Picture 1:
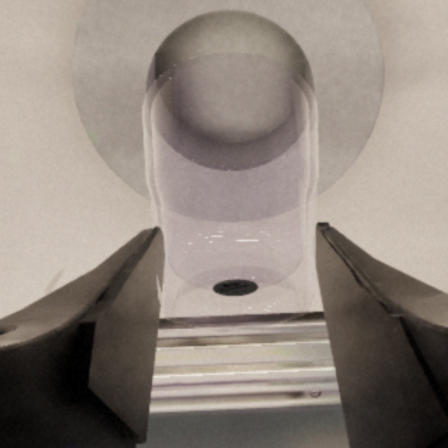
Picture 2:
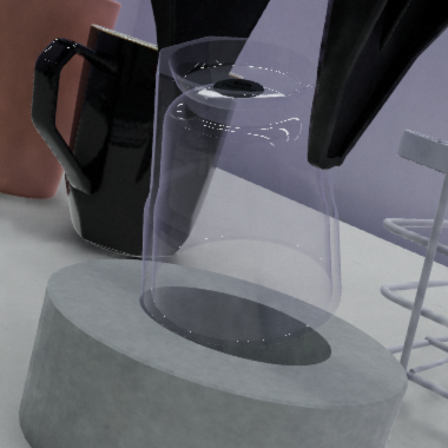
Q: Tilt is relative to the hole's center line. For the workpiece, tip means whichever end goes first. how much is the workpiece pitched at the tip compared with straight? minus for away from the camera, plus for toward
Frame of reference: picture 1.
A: +25°
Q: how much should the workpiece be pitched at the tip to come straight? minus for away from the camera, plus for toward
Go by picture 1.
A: -25°
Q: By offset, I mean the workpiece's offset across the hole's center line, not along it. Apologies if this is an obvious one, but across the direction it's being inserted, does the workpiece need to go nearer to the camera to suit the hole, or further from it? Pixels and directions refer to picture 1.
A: nearer
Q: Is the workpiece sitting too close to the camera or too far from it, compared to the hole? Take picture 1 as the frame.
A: Too far
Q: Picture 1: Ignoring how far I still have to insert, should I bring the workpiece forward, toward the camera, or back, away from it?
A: I should bring it forward.
